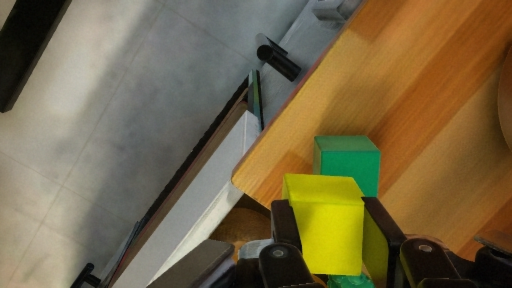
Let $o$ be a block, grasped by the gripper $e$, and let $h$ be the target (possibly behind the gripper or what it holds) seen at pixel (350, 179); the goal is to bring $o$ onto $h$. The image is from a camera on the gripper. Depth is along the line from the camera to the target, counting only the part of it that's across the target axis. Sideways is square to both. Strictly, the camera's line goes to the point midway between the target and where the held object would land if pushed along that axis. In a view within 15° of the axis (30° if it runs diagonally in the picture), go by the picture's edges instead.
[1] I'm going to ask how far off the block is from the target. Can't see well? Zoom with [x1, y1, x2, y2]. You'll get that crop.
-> [130, 8, 410, 288]
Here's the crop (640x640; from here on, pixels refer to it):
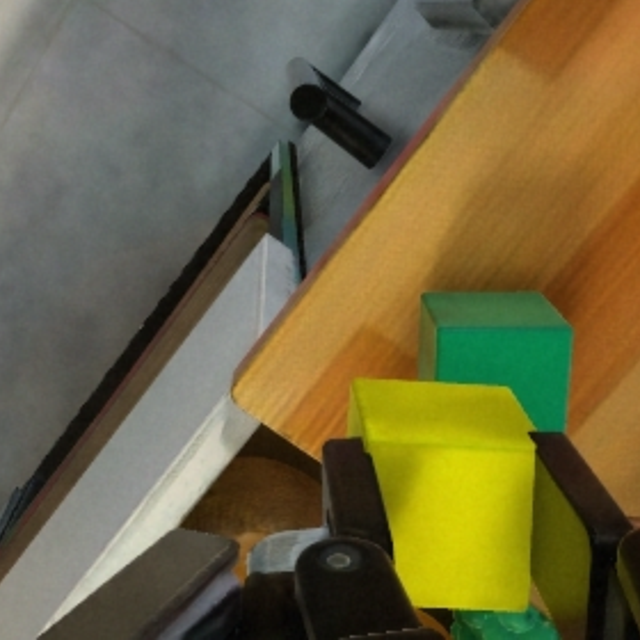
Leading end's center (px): [422, 454]
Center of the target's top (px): [502, 391]
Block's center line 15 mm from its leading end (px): [435, 490]
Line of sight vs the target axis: 24°
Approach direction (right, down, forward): [-0.01, -0.29, 0.96]
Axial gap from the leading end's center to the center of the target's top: 32.1 mm
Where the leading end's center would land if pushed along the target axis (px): [402, 391]
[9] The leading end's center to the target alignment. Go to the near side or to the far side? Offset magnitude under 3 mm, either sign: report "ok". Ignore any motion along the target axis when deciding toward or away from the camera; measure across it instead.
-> Far side
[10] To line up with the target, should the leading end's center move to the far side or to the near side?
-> Far side
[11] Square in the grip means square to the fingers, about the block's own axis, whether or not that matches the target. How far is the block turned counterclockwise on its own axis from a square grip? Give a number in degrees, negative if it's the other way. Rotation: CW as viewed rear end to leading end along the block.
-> -5
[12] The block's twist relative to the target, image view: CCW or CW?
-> CW
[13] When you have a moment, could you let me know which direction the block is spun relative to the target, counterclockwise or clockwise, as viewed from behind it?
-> Clockwise
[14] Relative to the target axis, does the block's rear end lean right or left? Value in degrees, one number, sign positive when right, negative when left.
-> 1
